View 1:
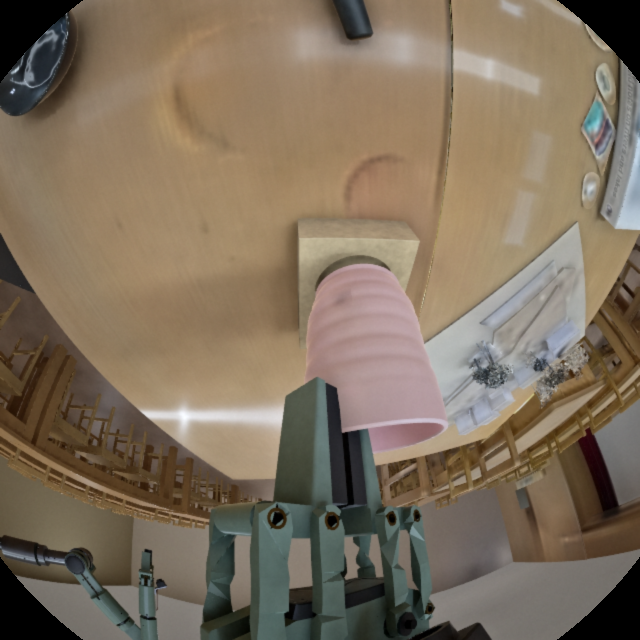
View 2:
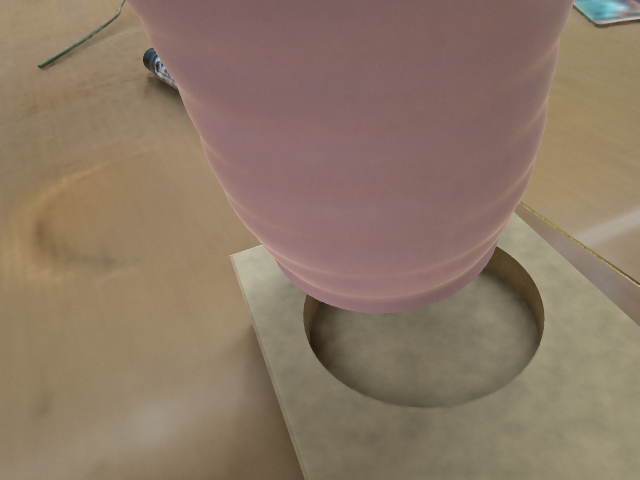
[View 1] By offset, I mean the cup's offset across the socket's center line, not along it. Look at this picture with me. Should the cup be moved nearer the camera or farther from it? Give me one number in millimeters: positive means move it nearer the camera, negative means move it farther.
-13.6 mm

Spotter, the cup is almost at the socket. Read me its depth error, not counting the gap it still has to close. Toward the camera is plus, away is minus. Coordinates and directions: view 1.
+13.6 mm

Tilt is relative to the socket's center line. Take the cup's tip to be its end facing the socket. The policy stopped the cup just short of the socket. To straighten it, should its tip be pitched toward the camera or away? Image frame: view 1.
Its tip should be pitched away from the camera.

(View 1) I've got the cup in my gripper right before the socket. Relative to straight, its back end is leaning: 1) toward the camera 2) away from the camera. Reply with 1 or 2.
2

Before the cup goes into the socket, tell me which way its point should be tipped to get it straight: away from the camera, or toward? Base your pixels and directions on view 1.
Away

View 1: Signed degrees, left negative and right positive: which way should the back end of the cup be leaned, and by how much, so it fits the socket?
+5°

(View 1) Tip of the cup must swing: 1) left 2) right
1

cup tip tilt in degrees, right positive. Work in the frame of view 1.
5
